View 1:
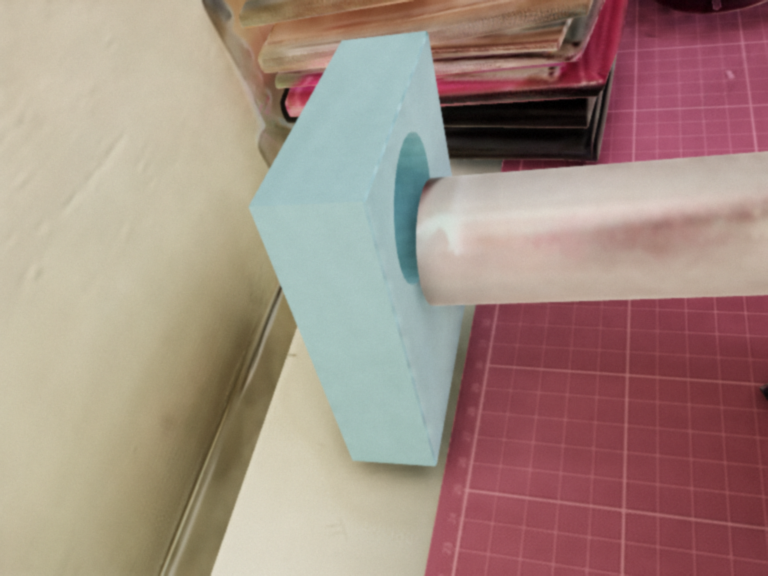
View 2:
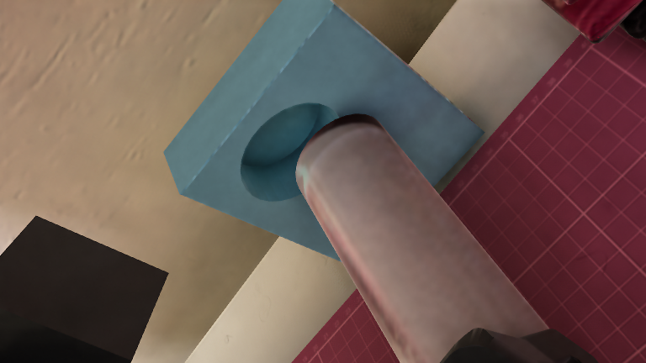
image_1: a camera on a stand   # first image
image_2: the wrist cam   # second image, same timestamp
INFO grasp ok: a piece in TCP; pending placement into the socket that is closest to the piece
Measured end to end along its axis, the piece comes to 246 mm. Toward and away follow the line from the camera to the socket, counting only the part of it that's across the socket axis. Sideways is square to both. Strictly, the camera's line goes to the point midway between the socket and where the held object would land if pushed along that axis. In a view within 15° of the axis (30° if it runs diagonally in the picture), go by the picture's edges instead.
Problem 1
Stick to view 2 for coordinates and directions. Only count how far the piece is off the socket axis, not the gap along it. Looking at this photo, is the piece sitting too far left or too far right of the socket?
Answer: It's sitting too far right.
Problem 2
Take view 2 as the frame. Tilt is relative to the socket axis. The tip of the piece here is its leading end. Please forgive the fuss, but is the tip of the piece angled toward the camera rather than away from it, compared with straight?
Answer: No
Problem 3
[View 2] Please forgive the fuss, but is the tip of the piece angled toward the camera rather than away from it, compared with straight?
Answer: No
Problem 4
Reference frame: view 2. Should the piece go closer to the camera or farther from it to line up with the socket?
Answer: Closer
